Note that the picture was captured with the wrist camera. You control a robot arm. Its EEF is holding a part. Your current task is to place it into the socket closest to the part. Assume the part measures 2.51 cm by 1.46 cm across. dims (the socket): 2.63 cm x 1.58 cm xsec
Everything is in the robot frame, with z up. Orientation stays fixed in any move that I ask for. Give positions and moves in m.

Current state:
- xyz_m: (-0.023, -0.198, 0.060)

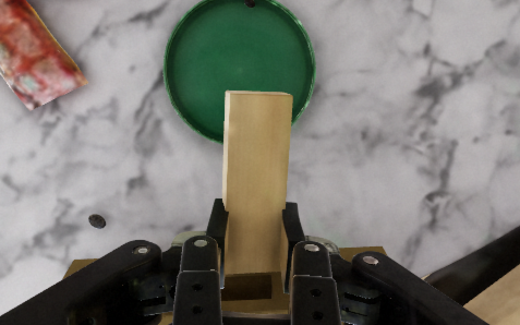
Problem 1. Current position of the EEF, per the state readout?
(-0.023, -0.198, 0.060)
